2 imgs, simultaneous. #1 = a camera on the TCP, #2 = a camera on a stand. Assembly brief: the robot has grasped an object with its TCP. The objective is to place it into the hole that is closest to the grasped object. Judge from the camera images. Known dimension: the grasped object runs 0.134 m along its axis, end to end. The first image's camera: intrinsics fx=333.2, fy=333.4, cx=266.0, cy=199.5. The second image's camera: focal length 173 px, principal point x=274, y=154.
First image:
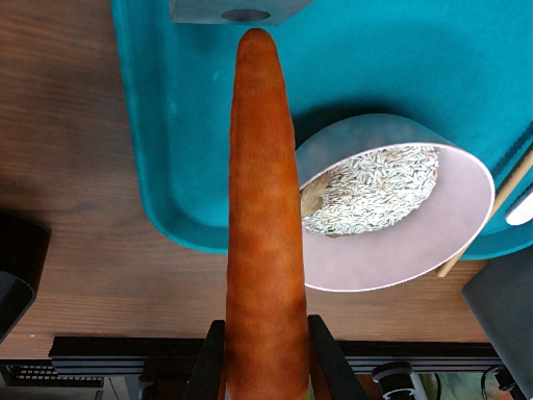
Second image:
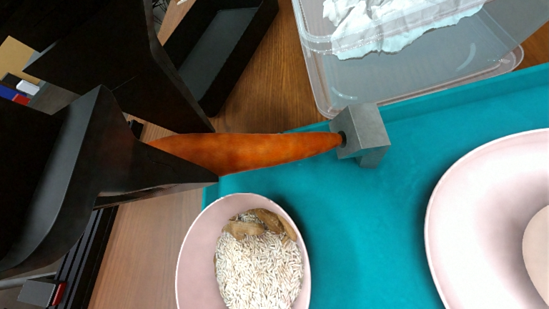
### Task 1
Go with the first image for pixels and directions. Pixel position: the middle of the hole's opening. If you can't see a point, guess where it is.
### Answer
x=246, y=15

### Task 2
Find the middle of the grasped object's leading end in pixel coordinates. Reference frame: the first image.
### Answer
x=256, y=26

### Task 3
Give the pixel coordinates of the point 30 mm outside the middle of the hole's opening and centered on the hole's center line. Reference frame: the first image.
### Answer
x=250, y=127

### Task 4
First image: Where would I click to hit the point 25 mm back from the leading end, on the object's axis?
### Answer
x=259, y=123

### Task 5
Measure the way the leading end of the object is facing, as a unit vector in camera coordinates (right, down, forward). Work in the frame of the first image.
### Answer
[-0.03, -0.96, -0.27]

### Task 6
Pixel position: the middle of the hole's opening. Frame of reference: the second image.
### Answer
x=341, y=139

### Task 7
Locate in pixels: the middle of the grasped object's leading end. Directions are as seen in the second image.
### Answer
x=341, y=139

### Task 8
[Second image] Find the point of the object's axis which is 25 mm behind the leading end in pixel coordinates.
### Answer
x=310, y=142

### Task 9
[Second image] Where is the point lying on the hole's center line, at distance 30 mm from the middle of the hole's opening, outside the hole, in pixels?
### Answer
x=305, y=144

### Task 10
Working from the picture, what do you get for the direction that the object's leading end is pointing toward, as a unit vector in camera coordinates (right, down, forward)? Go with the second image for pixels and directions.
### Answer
[0.96, -0.13, 0.23]

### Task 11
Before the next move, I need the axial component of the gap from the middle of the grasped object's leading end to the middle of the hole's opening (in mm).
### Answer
3.8

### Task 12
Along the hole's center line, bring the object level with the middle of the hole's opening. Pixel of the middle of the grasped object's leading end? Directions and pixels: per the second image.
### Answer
x=345, y=138

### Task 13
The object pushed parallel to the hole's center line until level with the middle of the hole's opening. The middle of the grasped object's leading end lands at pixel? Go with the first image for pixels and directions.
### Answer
x=255, y=10

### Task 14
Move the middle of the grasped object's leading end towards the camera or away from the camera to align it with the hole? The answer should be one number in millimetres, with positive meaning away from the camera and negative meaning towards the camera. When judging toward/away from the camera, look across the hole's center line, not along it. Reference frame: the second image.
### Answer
+5.5

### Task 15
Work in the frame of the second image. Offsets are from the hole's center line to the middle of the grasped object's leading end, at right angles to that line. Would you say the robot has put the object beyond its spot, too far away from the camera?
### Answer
No

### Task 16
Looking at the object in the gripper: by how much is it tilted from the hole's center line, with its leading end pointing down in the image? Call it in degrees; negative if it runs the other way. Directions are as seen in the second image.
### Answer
0

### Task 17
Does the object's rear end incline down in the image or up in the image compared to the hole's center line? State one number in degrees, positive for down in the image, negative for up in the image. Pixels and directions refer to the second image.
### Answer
0

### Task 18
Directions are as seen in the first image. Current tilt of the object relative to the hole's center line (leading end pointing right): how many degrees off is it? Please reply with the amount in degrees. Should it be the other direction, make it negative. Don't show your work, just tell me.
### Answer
0

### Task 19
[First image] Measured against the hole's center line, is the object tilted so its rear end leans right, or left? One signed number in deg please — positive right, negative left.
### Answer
0
